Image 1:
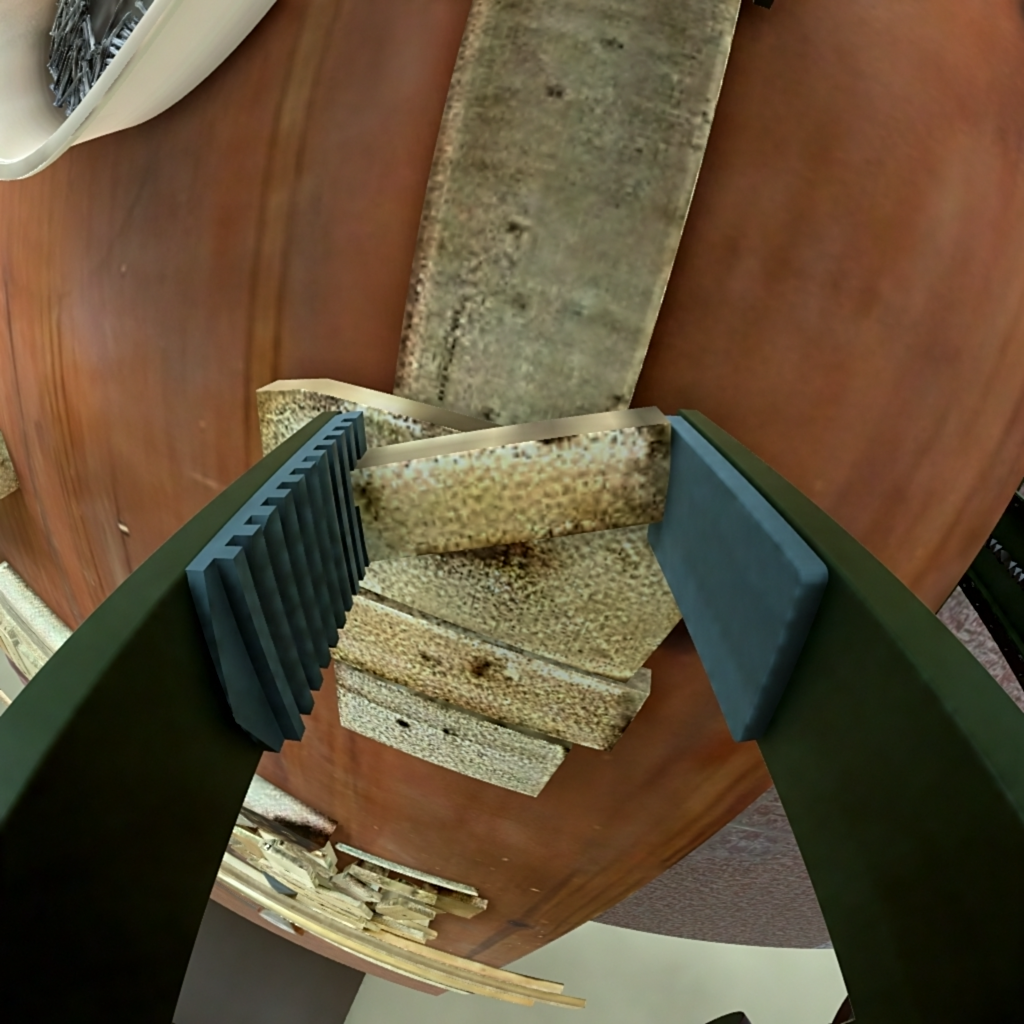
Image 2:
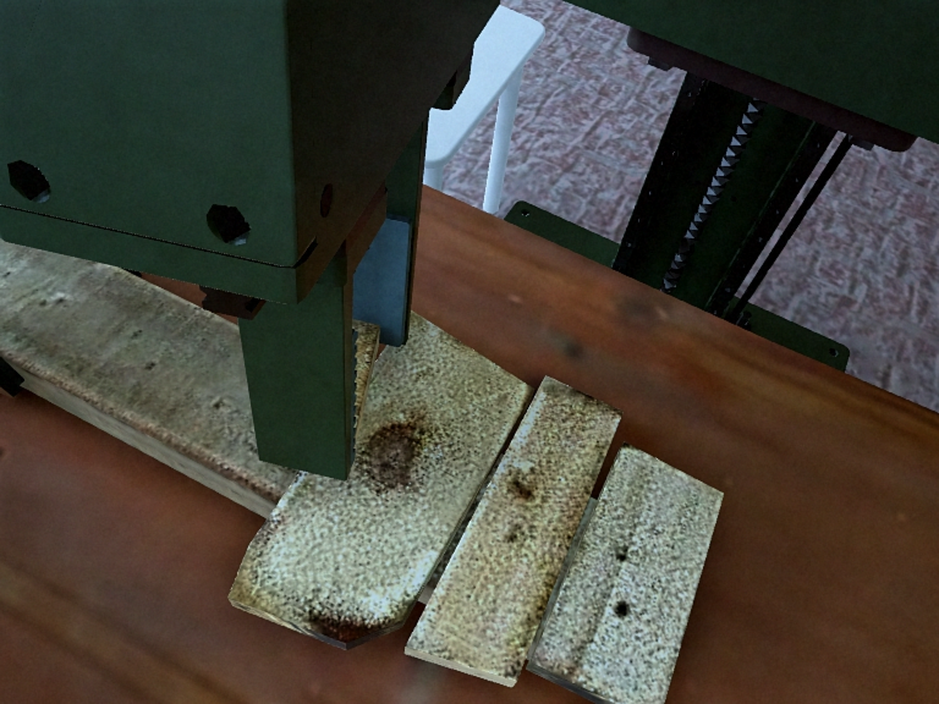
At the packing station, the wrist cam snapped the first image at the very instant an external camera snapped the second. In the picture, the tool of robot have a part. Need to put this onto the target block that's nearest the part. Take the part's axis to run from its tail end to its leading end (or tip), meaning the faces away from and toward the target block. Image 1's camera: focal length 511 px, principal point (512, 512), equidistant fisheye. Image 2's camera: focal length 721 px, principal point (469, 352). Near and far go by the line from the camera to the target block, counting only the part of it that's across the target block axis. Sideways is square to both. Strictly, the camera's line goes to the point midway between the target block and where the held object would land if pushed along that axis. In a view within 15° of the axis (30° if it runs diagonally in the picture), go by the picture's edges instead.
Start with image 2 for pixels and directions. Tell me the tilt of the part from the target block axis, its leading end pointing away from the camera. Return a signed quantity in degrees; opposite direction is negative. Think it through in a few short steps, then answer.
If it were straight, the part would be seen about 31° from end-on
It's seen about 46° from end-on
Its tail end leans 46 - 31 = 15° away from the camera, so its leading end points towards the camera
=> -15
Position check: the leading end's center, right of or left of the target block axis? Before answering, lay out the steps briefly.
Leading end at (339, 393), target block at (393, 466)
Gap along the axis ≈ 10.4 mm
Pushed straight on, it lands at (341, 410)
Its miss has a component of 50.3 px left
Scale that way ≈ 3.37 px/mm
Offset = 50.3 / 3.37 = 14.9 mm
=> left
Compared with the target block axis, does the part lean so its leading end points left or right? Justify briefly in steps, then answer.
Leading end at (339, 393)
10 mm back along its center line: (340, 368)
If it were straight, that would be at (337, 374)
The difference has a component of 2.8 px right
At about 3.58 px/mm, that's 2.8 / 3.58 = 0.8 mm
Its tail end leans asin(0.8 / 10) = 5° that way, so its leading end points left
=> left
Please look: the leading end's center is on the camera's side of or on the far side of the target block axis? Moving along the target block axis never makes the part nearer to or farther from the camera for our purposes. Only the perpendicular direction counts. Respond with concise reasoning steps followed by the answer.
Image 2: leading end at (339, 393), target block at (393, 466)
Image 1: leading end at (509, 472), target block at (459, 538)
Let g be the gap along the axis, d the offset away from image 2's camera, and s the offset to the right in image 2
s ≈ -14.9 mm
In image 2 it looks 21.2 mm out along the axis: 0.43 g + 0.9 d + 0.07 s = 21.2
In image 1 it looks -13.4 mm out along the axis: 0.61 g - 0.61 d + 0.5 s = -13.4
Solving: g = 10.1 mm, d = 19.9 mm
=> far side
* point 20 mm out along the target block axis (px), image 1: (423, 595)
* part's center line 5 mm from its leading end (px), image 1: (510, 485)
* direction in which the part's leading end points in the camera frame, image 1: [-0.01, -0.47, 0.88]
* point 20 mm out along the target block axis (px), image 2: (394, 434)
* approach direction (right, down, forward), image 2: [-0.10, 0.57, 0.82]
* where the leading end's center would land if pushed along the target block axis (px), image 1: (524, 449)
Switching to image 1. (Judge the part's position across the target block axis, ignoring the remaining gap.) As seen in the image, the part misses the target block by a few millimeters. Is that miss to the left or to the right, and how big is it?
To the right, 1.3 mm
